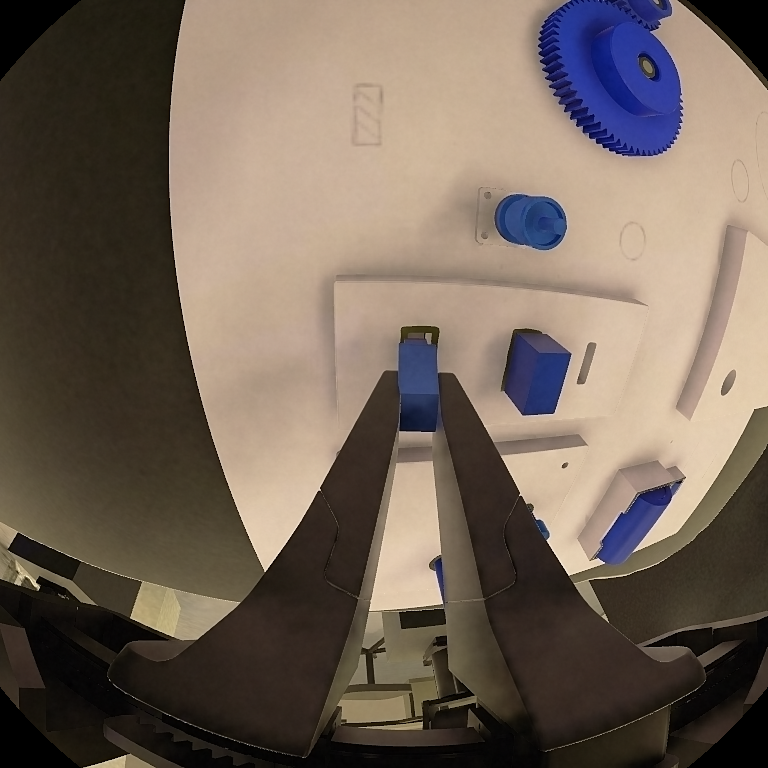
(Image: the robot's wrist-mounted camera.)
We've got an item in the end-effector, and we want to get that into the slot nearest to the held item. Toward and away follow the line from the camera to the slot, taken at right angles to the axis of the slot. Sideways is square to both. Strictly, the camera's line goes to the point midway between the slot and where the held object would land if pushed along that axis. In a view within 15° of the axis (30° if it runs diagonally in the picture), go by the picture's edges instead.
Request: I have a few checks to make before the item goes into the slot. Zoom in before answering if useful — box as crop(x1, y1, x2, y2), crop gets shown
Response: crop(350, 290, 500, 440)
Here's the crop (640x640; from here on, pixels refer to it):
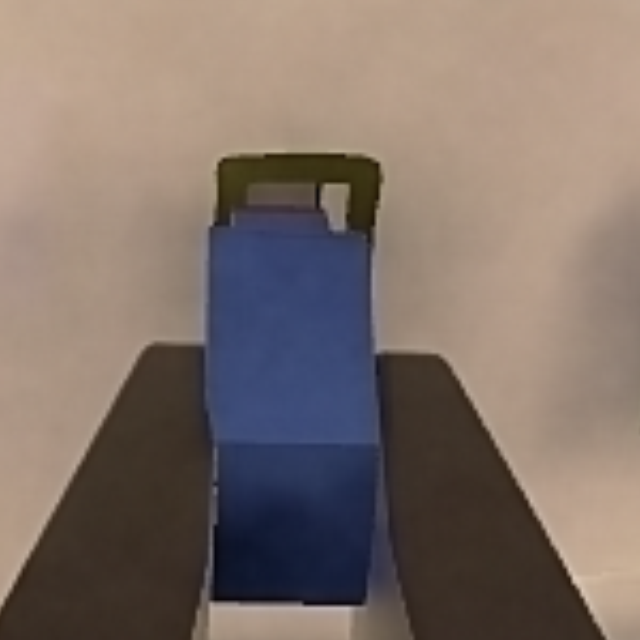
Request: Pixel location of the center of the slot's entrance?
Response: (289, 309)
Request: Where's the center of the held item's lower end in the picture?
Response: (276, 331)
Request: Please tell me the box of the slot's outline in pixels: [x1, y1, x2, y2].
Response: [229, 181, 353, 428]
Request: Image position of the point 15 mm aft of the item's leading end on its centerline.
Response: (284, 428)
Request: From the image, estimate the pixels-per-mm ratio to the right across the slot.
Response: 14.0
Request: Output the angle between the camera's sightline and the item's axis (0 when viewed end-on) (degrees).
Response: 22
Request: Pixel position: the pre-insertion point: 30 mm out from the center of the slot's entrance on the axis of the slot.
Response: (391, 552)
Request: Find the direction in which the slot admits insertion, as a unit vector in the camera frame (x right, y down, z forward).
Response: [-0.10, -0.49, 0.87]
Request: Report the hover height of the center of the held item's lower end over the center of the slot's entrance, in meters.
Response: 0.004
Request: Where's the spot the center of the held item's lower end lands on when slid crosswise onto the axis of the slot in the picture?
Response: (301, 336)
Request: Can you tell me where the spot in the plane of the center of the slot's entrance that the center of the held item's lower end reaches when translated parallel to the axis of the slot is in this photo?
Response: (266, 304)
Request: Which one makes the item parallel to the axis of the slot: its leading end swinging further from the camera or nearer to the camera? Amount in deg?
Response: 7° nearer
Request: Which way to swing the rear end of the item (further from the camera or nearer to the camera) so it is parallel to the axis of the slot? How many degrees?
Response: 7° further
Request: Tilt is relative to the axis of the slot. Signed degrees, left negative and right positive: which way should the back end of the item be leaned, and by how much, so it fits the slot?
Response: +6°
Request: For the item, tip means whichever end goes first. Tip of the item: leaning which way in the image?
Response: Right
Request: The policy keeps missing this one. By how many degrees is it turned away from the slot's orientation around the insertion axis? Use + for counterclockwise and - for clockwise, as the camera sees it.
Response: 3°
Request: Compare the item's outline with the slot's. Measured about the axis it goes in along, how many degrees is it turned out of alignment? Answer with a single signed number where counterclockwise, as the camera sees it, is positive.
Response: +3 degrees
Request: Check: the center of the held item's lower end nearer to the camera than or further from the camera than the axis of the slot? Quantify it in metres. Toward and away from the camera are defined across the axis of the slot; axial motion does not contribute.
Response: 0.001 m nearer
